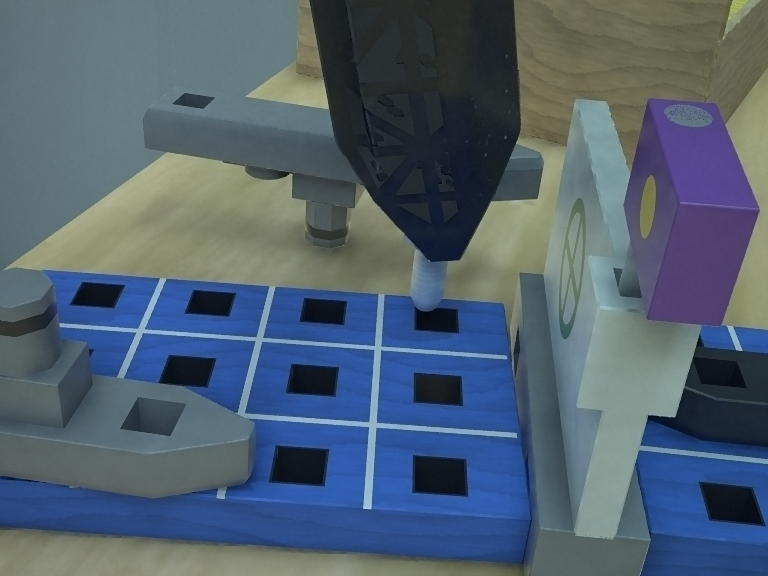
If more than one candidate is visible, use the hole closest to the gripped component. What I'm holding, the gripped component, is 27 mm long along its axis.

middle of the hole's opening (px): [436, 319]
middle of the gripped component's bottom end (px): [425, 305]
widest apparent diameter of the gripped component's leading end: 27 px
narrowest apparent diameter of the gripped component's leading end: 16 px
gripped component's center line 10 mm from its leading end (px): [430, 263]
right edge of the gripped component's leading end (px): [438, 307]
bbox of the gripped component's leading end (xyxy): [411, 297, 438, 314]
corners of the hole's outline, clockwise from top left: [416, 307], [456, 310], [457, 332], [416, 329]
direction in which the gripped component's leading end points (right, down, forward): [-0.08, 0.81, 0.59]
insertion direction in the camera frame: [-0.07, 0.85, 0.53]
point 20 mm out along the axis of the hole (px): [446, 229]
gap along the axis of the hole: 3.0 mm
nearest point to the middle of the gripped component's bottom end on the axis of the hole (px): [438, 306]
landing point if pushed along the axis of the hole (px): [423, 318]
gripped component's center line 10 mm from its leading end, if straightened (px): [429, 261]
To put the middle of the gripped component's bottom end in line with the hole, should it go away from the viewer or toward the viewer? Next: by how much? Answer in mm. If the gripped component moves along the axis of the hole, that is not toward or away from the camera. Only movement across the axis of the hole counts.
0.3 mm away
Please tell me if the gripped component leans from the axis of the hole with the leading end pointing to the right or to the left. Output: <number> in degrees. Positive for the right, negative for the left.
-1
